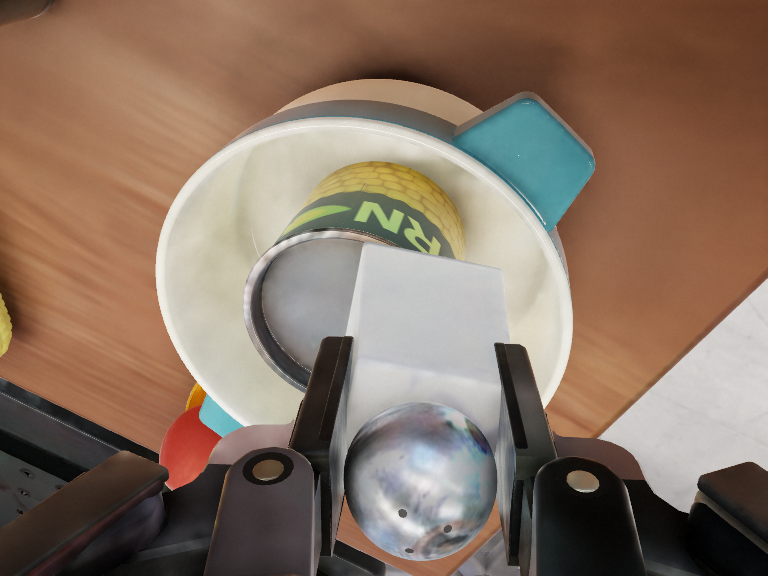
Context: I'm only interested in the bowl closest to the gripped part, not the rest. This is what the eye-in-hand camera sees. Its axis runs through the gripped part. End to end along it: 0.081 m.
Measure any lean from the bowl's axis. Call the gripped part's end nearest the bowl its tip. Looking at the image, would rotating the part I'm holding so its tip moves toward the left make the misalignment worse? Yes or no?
Yes
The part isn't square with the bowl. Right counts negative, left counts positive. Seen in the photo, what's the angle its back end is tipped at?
-5°
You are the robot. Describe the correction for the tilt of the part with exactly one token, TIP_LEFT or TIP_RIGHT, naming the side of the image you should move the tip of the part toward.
TIP_RIGHT
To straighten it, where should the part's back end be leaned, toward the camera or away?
It should be leaned away from the camera.
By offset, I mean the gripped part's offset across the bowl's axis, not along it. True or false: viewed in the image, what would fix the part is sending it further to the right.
False
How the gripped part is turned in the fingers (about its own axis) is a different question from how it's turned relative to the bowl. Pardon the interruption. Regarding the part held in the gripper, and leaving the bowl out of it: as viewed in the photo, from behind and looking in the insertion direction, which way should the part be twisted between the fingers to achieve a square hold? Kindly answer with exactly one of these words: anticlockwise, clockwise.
anticlockwise
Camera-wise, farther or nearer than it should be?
Nearer
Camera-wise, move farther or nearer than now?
Farther
